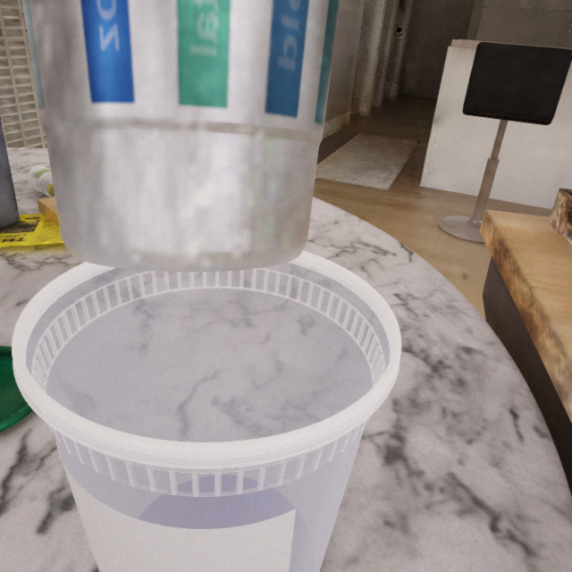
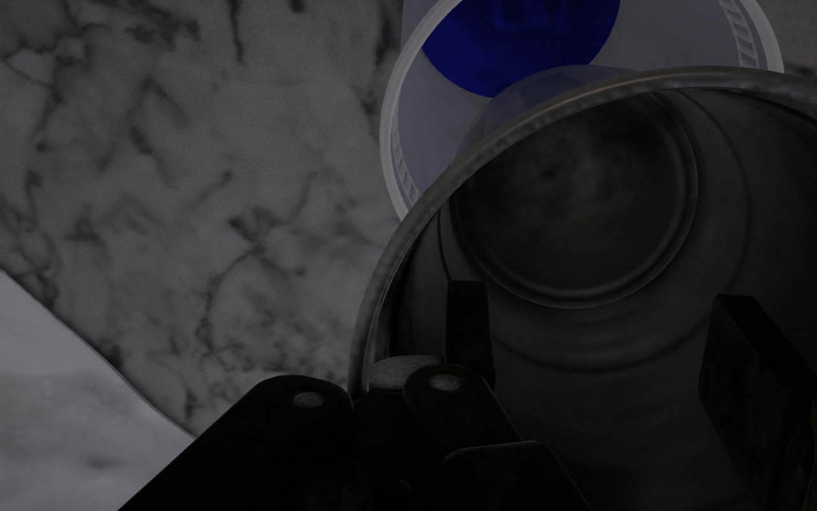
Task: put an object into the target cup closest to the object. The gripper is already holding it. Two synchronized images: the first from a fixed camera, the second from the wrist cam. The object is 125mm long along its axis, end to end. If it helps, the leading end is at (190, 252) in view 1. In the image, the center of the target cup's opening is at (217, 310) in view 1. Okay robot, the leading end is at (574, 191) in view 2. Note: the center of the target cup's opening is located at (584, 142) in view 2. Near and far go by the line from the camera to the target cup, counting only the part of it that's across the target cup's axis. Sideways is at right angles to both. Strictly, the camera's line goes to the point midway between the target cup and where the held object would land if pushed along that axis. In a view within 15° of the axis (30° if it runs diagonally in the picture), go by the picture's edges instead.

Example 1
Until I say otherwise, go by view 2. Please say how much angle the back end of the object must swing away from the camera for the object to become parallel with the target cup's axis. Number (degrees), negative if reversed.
15

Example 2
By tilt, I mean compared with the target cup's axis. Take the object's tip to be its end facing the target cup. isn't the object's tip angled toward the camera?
no
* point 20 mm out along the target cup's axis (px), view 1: (218, 252)
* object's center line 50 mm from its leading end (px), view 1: (188, 68)
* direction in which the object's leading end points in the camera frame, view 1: [-0.03, 0.97, 0.23]
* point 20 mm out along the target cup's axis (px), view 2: (601, 175)
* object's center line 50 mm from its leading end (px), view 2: (604, 251)
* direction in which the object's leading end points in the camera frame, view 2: [0.04, -0.33, 0.94]
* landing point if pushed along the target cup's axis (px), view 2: (559, 156)
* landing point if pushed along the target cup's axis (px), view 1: (192, 312)

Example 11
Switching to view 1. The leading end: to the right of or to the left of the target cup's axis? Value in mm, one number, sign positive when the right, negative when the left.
-8

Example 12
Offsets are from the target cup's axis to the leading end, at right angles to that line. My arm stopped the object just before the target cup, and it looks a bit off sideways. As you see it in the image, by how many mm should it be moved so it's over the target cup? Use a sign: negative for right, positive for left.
-8 mm
